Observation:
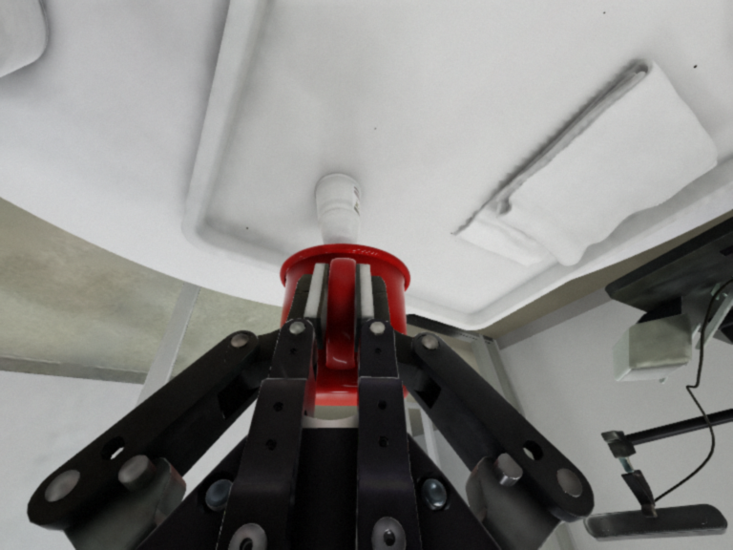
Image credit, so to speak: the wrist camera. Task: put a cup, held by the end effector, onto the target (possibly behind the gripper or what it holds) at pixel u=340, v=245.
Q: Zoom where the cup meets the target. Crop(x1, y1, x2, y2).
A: crop(210, 150, 470, 410)
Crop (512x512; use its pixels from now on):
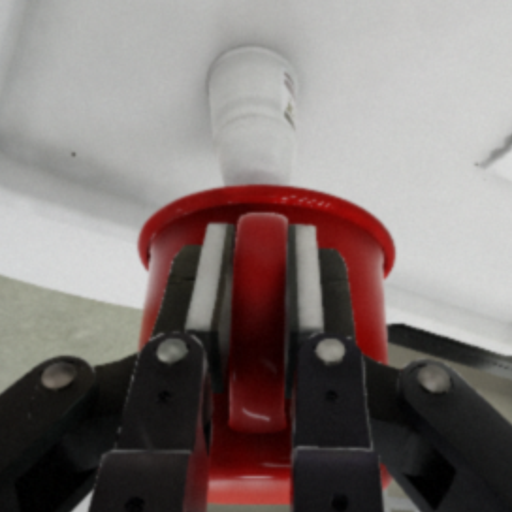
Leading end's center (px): (268, 252)
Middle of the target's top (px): (257, 187)
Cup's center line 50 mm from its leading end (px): (263, 388)
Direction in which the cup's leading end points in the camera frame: [0.00, -0.87, 0.49]
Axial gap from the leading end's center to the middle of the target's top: 40 mm
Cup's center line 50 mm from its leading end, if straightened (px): (273, 379)
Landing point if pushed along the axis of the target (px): (264, 175)
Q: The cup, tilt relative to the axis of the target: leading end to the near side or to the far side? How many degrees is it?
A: Near side, 9.6°
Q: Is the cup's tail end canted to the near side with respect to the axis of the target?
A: No
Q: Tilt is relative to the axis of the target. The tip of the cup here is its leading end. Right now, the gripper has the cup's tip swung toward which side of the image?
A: Right
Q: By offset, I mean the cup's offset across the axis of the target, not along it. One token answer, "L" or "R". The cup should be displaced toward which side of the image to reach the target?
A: L
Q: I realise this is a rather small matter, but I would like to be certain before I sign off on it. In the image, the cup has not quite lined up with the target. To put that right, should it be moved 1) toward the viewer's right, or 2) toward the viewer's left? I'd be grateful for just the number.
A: 2
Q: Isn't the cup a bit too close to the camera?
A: Yes
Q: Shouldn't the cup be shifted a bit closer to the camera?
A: No
